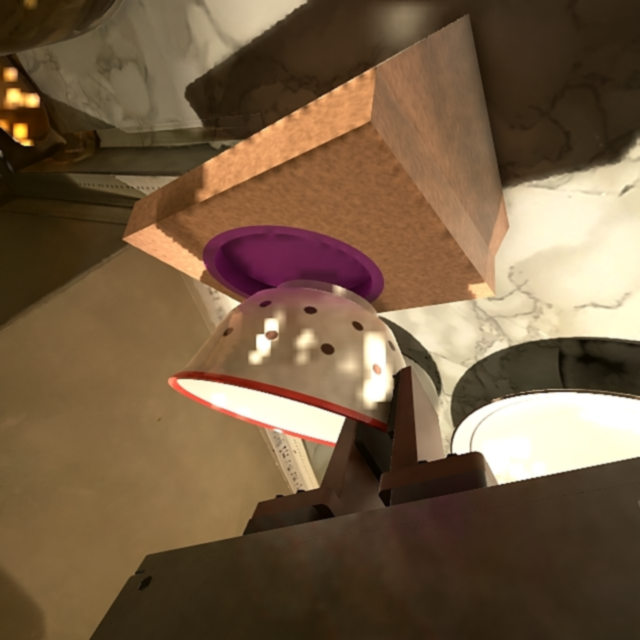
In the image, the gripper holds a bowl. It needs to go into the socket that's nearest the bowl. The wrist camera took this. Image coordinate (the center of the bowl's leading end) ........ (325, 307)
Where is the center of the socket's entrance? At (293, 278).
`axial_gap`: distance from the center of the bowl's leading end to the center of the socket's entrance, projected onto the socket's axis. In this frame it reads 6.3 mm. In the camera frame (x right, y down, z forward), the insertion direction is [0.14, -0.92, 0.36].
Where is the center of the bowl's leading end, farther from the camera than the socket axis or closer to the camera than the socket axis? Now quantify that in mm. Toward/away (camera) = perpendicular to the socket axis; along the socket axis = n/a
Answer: 14 mm farther
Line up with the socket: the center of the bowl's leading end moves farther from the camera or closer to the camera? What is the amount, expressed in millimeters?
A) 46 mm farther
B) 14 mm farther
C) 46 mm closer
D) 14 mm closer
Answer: D
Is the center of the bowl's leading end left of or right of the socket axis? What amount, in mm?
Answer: 18 mm right
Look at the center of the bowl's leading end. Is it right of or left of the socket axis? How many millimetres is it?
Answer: 18 mm right
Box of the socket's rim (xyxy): [214, 233, 372, 309]
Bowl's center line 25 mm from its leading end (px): (312, 352)
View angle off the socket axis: 64 degrees
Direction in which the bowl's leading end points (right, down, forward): [0.26, -0.89, 0.37]
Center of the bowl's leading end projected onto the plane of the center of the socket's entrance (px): (327, 296)
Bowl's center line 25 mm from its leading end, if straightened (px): (319, 353)
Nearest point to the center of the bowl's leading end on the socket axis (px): (291, 289)
